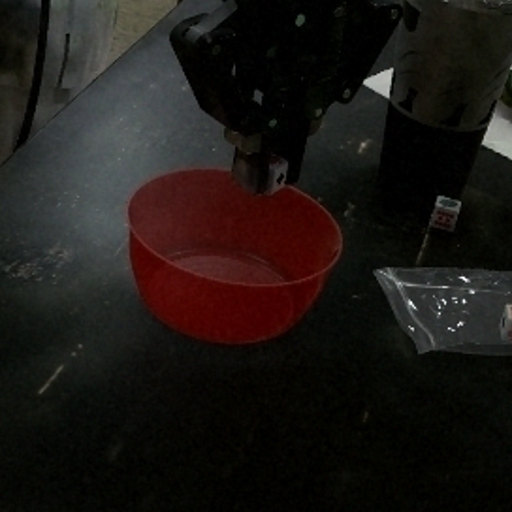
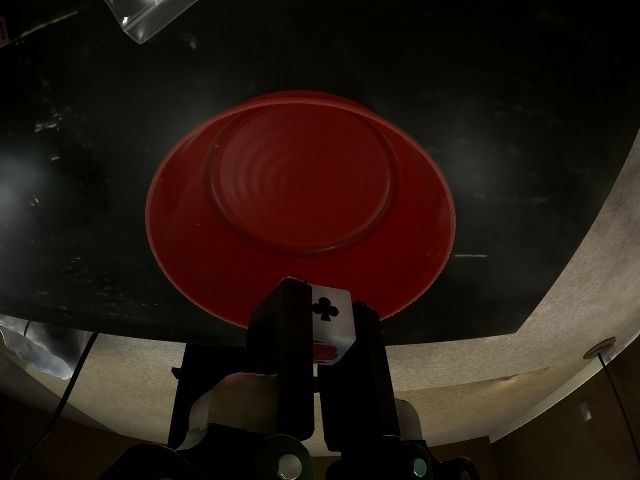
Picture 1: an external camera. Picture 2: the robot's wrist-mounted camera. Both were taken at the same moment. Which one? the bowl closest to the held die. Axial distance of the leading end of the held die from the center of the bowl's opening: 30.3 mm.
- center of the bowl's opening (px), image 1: [235, 222]
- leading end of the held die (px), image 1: [265, 185]
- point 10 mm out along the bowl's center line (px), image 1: [238, 206]
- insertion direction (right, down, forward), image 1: [-0.17, 0.87, 0.46]
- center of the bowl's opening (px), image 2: [298, 256]
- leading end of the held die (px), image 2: [314, 301]
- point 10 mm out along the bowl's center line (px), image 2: [297, 276]
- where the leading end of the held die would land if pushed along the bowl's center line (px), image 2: [314, 230]
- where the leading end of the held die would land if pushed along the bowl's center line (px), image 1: [254, 234]

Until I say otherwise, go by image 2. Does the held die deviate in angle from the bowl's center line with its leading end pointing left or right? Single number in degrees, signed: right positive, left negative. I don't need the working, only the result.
-1

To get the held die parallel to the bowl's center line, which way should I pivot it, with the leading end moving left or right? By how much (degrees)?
right, 1°

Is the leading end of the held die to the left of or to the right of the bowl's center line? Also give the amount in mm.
right, 5 mm

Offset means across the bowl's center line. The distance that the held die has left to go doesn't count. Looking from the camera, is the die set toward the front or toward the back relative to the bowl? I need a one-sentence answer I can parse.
It is set toward the front.

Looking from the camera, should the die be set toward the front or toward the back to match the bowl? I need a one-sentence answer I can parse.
It should be set toward the back.
